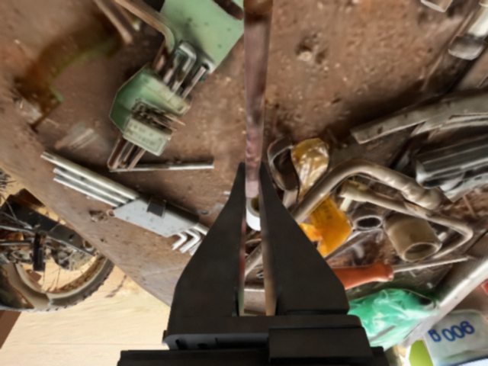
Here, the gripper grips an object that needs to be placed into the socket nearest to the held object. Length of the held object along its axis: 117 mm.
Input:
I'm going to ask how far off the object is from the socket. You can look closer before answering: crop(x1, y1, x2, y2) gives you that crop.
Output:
crop(220, 150, 320, 250)
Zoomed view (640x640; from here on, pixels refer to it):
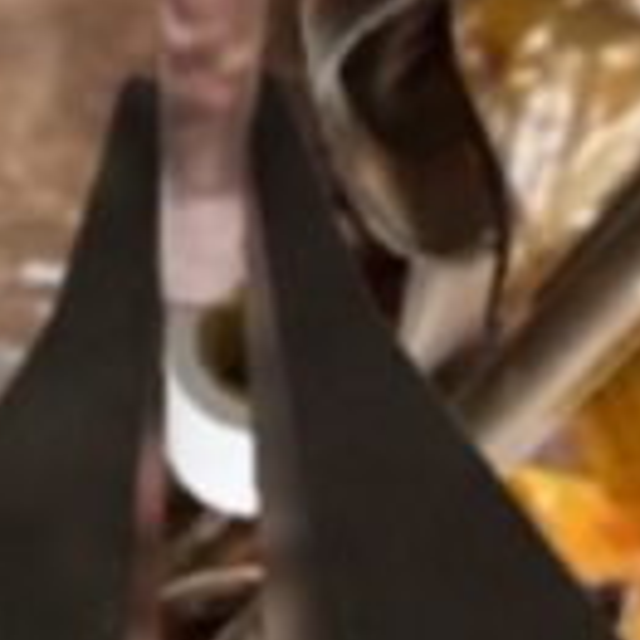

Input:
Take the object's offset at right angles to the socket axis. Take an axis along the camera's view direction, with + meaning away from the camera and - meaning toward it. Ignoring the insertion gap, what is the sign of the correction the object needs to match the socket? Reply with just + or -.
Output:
+

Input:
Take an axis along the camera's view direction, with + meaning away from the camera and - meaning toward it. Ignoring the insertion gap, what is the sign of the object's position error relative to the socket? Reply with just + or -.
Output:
-

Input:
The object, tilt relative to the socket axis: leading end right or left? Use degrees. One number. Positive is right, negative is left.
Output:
0.4

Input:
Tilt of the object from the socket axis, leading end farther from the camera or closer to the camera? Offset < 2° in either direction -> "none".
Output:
closer

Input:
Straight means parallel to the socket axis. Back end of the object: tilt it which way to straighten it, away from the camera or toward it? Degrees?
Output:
Toward the camera, 4.1°

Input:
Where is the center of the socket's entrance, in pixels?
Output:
(262, 340)

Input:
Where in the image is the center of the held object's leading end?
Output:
(198, 275)

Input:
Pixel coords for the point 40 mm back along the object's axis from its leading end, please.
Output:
(205, 71)

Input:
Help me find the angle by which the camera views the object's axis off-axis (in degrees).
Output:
22.9°

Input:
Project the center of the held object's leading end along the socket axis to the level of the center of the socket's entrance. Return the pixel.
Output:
(194, 378)

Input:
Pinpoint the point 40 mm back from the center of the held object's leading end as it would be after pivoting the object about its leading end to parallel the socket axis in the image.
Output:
(205, 105)

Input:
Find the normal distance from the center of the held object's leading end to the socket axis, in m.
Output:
0.0093 m
